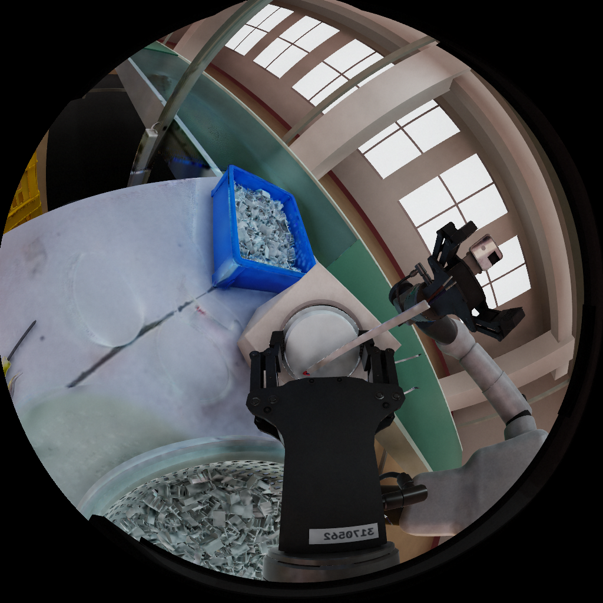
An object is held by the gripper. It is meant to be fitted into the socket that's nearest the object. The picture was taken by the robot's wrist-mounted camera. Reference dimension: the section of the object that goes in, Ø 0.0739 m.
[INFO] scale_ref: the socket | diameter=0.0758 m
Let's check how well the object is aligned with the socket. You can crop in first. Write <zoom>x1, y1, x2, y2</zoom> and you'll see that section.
<zoom>210, 230, 400, 420</zoom>
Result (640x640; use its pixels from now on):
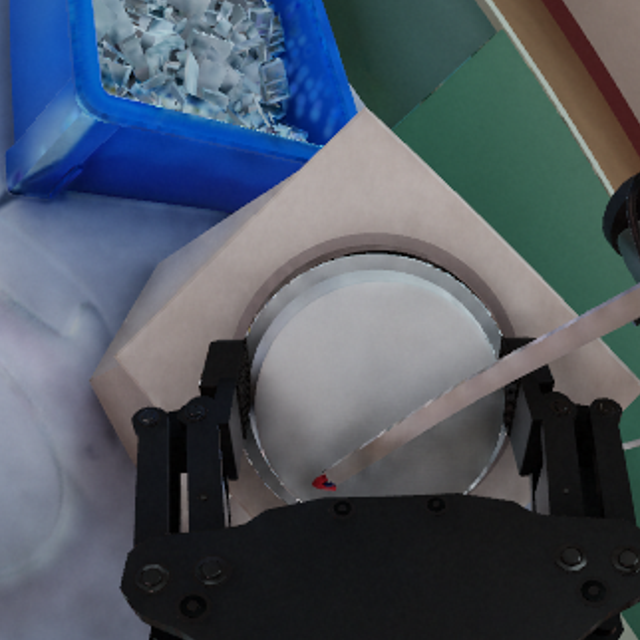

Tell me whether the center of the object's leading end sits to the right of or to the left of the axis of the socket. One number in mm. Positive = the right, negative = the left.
+1.8

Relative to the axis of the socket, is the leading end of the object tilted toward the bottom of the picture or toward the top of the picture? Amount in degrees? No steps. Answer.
Up, 4 deg

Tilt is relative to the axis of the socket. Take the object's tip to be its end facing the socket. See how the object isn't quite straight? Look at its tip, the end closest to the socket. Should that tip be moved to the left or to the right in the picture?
Right

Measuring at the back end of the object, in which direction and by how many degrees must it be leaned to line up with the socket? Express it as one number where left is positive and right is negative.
+11°

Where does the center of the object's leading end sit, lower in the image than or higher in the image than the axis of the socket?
Lower

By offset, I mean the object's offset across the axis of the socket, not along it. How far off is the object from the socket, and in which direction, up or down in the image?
3.0 mm down
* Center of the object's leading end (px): (374, 395)
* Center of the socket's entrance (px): (371, 382)
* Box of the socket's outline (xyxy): [237, 244, 510, 517]
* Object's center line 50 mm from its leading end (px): (395, 431)
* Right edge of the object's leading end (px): (512, 390)
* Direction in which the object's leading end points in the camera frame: [0.01, 0.08, 1.00]
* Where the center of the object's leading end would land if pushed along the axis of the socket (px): (378, 393)
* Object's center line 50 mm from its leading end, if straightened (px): (346, 415)
